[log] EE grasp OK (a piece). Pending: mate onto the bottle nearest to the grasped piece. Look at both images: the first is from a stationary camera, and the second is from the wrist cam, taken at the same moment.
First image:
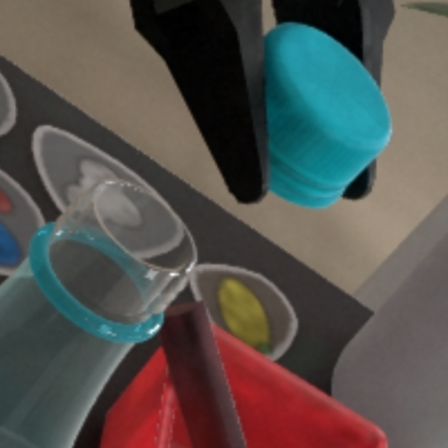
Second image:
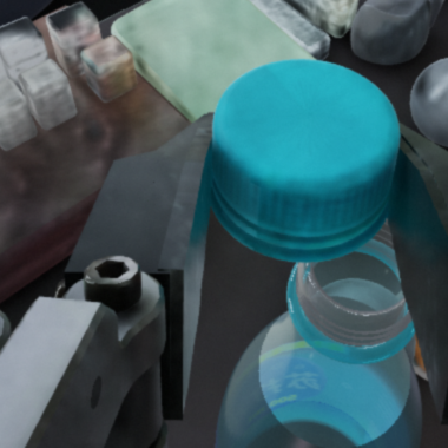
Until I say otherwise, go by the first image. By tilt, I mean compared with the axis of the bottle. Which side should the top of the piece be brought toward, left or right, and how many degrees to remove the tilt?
Left, 5°

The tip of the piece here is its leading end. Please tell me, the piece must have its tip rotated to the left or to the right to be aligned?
To the right.
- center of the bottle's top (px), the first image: [143, 226]

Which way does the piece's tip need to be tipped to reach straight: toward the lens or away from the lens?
Toward the lens, by 4°.

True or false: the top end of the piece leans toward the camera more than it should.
True
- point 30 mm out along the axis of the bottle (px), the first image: [236, 115]
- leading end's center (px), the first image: [274, 139]
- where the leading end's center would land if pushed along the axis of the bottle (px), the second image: [292, 254]
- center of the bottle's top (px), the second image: [363, 262]
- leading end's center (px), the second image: [299, 184]
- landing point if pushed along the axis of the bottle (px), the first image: [196, 230]
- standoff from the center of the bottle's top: 25.5 mm

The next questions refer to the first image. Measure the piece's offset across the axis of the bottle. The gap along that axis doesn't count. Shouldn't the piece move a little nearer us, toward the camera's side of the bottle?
Yes
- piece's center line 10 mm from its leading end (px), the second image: [304, 146]
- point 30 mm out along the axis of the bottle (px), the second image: [386, 179]
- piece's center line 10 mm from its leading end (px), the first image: [309, 106]
